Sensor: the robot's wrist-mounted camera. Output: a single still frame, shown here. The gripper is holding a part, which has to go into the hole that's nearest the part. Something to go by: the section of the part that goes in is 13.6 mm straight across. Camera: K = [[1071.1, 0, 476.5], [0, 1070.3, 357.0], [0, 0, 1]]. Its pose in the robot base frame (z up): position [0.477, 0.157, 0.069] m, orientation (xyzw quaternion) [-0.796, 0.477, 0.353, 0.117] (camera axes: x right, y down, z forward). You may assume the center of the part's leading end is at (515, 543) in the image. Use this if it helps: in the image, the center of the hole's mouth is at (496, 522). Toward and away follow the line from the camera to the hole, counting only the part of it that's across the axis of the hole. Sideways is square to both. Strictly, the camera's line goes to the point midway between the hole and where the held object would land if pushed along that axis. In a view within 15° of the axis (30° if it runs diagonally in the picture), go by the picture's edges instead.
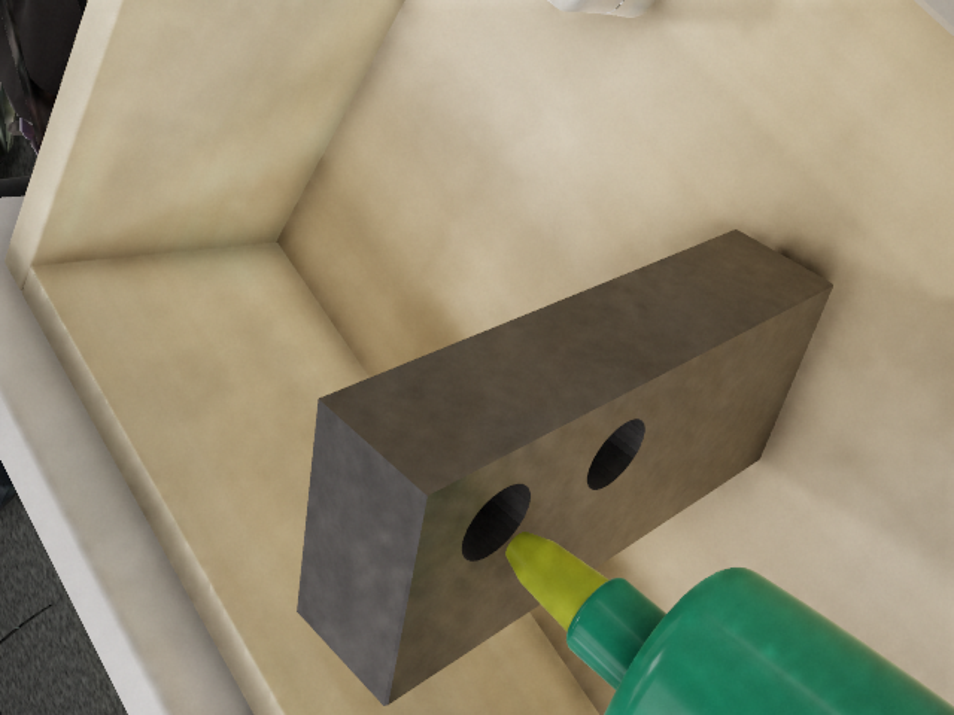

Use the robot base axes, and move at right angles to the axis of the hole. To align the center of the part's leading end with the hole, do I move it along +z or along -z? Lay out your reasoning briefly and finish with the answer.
Move toward the bottom of the picture ≈ -0.5 mm, along [-0.78, 0.00, 0.63]
Move to the far side ≈ -5.1 mm, along [-0.63, 0.00, -0.78]
z: -0.5 × 0.63 + -5.1 × -0.78 = 3.7 mm
Final answer: +z
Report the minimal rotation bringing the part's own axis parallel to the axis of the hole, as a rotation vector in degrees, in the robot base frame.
[-2, 0, 1]
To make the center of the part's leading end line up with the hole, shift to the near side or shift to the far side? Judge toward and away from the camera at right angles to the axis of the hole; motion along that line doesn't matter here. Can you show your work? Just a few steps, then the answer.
Leading end at (515, 543), hole at (496, 522)
Gap along the axis ≈ 2.5 mm
Pushed straight in, it lands at (505, 534)
Its miss has a component of 13.5 px to the far side
Scale that way ≈ 2.65 px/mm
Offset = 13.5 / 2.65 = 5.1 mm
Final answer: Near side
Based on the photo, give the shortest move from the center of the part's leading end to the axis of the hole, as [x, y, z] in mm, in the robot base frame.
[3.6, 0.0, 3.7]
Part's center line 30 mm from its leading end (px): (660, 668)
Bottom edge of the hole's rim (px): (465, 559)
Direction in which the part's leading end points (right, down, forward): [-0.69, -0.53, 0.49]
